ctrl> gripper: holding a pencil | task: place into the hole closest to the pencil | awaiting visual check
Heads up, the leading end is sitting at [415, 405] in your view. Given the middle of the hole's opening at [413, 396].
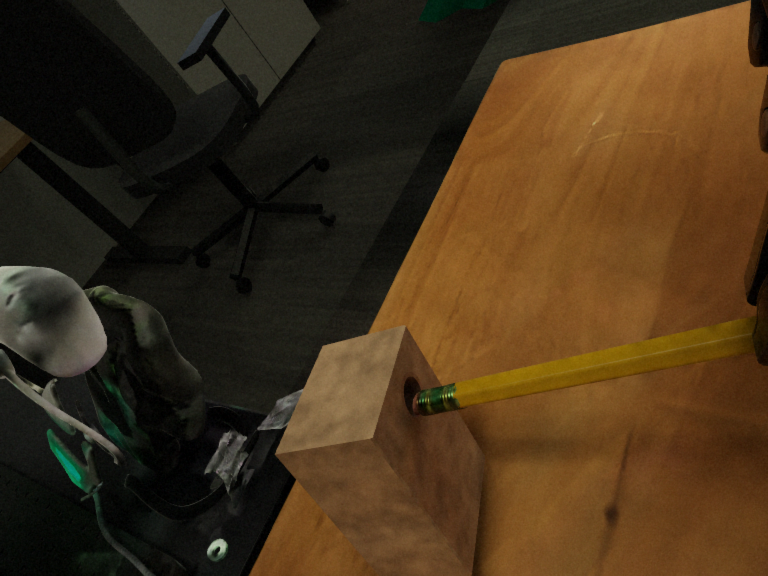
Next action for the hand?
Tilt the pencil's rear end 13.3 degrees farther from the camera, pivoting on its leading end. Move the pencil 2.7 mm up in the image. Then slide it straight in.

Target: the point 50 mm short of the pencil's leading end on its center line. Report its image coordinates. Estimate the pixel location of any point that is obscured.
[554, 376]

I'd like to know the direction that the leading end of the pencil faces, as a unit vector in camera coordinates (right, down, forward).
[-0.72, 0.28, 0.63]

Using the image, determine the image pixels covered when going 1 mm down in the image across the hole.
3.1

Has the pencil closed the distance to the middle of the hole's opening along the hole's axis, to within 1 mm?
Yes

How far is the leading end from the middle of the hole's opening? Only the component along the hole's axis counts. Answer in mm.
0.7 mm

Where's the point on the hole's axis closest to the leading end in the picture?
[415, 396]

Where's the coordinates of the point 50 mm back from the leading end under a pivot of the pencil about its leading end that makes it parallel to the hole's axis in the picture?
[568, 376]

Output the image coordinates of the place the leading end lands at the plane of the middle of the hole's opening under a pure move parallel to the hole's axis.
[413, 405]

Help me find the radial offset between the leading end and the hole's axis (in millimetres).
2.9 mm
